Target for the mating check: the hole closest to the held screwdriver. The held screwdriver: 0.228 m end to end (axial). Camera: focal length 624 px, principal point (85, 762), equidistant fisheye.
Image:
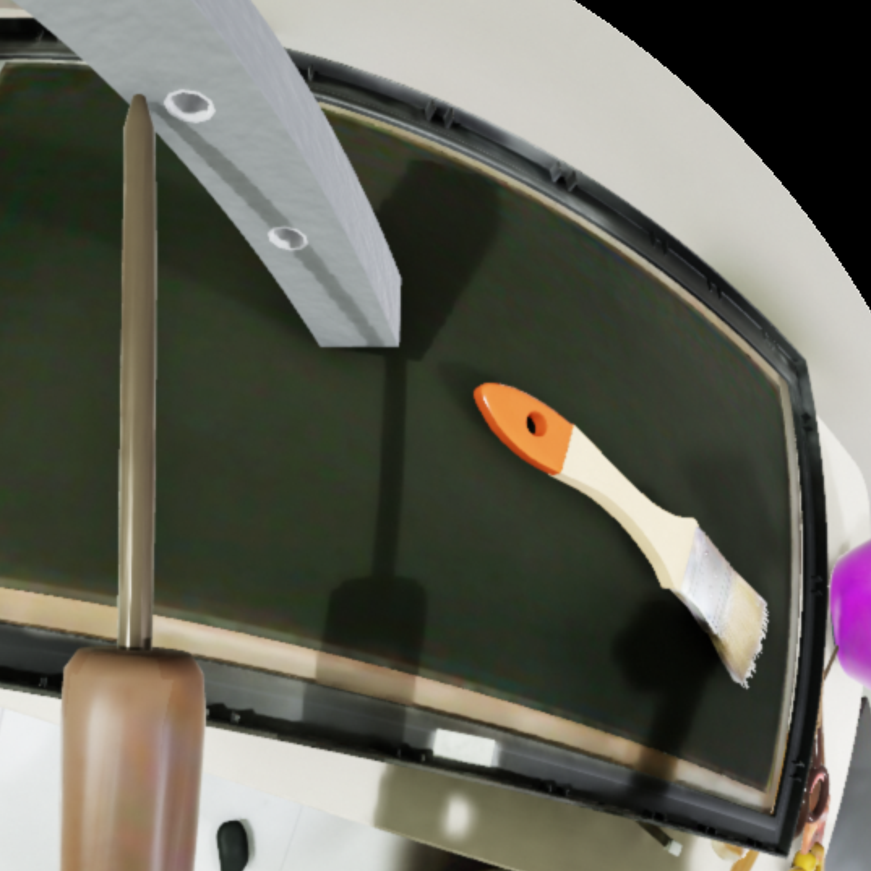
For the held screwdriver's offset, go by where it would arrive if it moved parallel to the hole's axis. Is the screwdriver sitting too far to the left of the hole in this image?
Yes
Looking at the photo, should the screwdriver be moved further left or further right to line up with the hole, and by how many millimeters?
Further right, 9.3 mm
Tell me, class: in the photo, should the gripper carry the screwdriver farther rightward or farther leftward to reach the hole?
It should carry it farther rightward.
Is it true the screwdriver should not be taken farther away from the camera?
No
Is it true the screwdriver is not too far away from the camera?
Yes
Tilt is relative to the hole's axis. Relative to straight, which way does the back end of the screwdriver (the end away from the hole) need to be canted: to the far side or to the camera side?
Camera side
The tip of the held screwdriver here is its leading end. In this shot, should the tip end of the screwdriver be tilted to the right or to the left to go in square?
It should be tilted to the right.
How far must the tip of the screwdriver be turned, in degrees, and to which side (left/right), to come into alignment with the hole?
10 degrees, right
